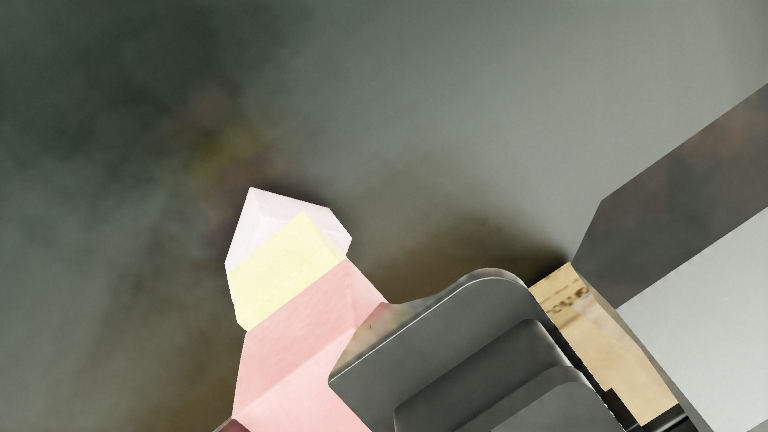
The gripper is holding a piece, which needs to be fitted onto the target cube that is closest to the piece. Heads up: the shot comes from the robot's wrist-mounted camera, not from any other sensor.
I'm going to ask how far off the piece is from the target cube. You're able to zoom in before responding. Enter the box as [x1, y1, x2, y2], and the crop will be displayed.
[220, 132, 520, 432]
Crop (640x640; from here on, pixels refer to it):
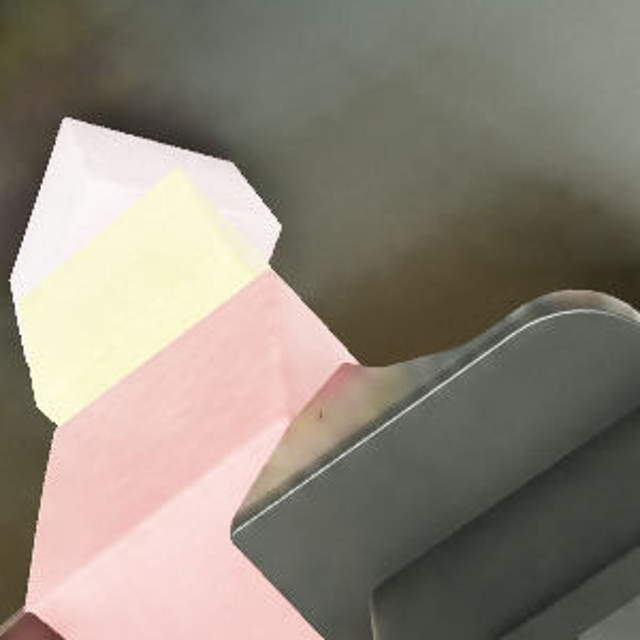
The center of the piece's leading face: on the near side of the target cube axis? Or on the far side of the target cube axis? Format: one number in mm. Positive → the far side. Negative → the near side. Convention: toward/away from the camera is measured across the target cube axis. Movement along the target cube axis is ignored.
-4.2
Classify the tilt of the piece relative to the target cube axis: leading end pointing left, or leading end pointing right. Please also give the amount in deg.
11° right
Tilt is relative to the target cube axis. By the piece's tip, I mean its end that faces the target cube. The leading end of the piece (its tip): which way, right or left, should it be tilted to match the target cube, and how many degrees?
Left, 11°
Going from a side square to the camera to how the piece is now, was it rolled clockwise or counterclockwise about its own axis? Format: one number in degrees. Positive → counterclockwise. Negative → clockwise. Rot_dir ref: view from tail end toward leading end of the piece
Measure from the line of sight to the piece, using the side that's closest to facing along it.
+35
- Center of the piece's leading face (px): (251, 437)
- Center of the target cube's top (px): (206, 401)
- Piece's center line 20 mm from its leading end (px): (259, 533)
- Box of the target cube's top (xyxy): [32, 243, 365, 546]
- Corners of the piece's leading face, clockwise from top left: (52, 426), (269, 261), (439, 448), (234, 595)
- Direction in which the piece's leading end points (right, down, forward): [-0.12, -0.36, 0.92]
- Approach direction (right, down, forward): [-0.32, -0.33, 0.89]
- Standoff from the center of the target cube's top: 19.2 mm
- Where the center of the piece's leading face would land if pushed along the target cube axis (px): (217, 368)
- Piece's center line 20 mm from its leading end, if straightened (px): (294, 526)
